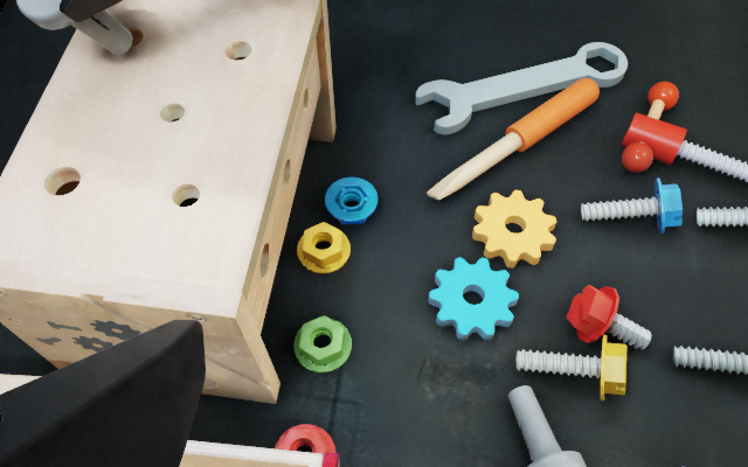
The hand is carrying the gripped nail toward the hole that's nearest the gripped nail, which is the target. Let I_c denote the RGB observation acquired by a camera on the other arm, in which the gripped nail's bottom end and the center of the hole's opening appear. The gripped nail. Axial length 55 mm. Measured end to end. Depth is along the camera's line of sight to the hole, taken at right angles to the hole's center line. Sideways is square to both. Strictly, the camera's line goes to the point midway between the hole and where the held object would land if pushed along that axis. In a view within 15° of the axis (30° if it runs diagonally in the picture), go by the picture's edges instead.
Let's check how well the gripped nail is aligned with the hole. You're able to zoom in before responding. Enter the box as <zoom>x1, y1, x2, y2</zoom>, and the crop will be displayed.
<zoom>20, 0, 160, 140</zoom>
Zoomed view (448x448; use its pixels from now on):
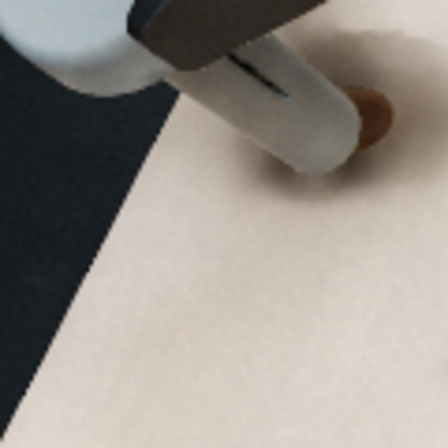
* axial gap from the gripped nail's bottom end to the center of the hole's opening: 11.1 mm

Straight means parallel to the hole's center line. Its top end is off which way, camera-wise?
Toward the camera.
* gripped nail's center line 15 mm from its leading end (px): (264, 89)
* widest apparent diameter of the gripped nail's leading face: 89 px
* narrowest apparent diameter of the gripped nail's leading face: 71 px

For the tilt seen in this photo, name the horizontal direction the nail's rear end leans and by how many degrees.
Left, 21°

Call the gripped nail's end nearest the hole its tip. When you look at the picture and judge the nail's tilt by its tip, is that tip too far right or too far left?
The tip is too far right.
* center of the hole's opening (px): (345, 120)

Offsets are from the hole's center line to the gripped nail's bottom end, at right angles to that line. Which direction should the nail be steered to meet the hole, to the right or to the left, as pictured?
It should be steered to the right.

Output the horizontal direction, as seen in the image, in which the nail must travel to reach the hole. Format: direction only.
right

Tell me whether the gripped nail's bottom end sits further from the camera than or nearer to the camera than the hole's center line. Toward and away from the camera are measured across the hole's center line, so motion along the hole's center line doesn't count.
nearer
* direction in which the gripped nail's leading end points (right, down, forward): [0.25, 0.20, 0.95]
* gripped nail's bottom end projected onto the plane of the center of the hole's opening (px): (344, 185)
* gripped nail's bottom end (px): (322, 134)
